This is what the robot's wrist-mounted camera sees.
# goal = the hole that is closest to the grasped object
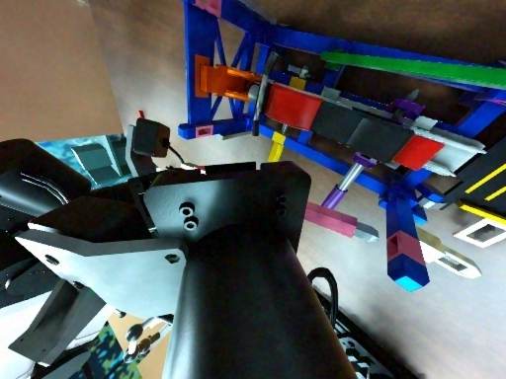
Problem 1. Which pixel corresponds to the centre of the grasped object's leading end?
[377, 236]
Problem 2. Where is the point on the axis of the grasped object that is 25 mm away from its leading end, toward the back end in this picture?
[336, 221]
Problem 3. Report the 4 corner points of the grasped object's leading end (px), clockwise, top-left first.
[378, 230], [379, 237], [376, 243], [375, 235]
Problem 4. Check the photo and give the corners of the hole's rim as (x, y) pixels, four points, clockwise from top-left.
[389, 240], [397, 235], [398, 251], [389, 256]
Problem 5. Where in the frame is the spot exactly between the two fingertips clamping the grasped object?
[228, 180]
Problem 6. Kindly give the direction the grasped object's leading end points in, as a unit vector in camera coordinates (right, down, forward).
[0.82, 0.30, -0.49]
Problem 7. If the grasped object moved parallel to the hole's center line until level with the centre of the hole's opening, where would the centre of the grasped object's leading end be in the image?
[395, 247]
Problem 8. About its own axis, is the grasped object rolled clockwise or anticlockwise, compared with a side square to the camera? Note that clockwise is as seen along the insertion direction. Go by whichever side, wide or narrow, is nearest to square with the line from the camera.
Clockwise
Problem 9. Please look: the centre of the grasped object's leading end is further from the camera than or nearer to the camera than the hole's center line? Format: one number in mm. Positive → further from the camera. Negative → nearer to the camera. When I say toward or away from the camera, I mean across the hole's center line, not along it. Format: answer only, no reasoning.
-3
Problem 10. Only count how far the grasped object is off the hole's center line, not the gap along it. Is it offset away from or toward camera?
Toward
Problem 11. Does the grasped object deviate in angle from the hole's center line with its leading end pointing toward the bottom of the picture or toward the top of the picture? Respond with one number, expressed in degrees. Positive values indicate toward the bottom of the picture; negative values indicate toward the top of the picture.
-14
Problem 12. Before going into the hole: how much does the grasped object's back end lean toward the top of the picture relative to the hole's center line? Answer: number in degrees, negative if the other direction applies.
-14
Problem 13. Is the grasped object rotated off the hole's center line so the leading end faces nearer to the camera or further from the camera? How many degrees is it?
6° nearer
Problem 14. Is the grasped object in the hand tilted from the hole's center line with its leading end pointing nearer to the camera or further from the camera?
Nearer
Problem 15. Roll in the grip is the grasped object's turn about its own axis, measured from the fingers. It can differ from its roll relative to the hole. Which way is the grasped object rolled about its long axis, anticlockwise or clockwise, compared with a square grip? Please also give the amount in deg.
10° anticlockwise
